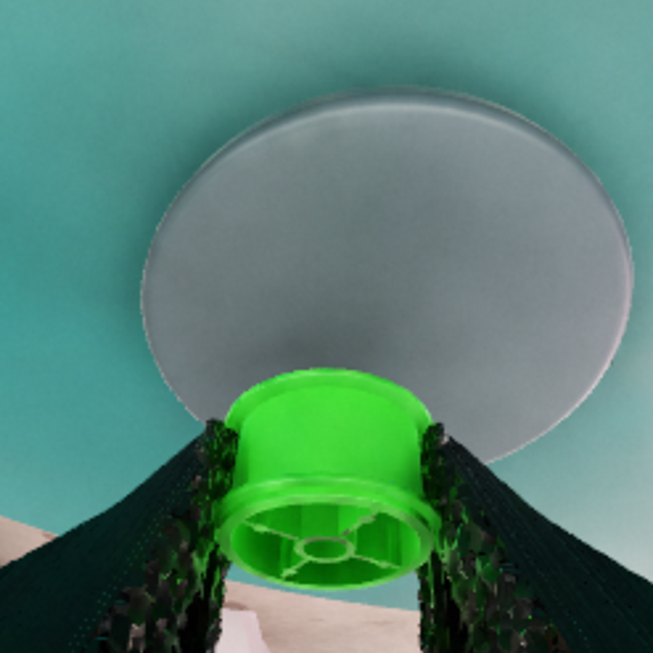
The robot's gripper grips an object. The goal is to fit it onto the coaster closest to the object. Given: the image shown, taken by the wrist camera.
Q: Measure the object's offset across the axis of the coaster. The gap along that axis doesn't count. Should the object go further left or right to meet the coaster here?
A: right
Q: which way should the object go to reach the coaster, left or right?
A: right
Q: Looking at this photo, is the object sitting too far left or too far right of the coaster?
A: It's sitting too far left.
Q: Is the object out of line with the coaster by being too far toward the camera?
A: Yes
